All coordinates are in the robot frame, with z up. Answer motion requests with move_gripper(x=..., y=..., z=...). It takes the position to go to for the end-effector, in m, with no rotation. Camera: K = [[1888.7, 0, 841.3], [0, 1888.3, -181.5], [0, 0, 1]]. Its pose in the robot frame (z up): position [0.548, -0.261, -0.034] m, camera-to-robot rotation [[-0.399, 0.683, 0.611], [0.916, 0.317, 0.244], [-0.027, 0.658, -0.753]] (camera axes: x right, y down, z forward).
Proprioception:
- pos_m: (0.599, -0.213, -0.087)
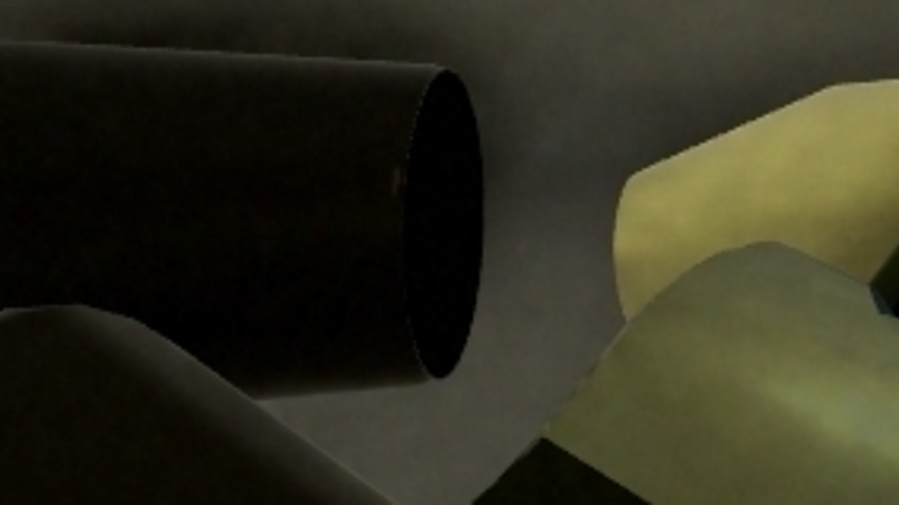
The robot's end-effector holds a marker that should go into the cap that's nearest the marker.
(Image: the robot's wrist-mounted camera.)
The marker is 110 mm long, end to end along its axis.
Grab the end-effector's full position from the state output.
(0.599, -0.213, -0.087)
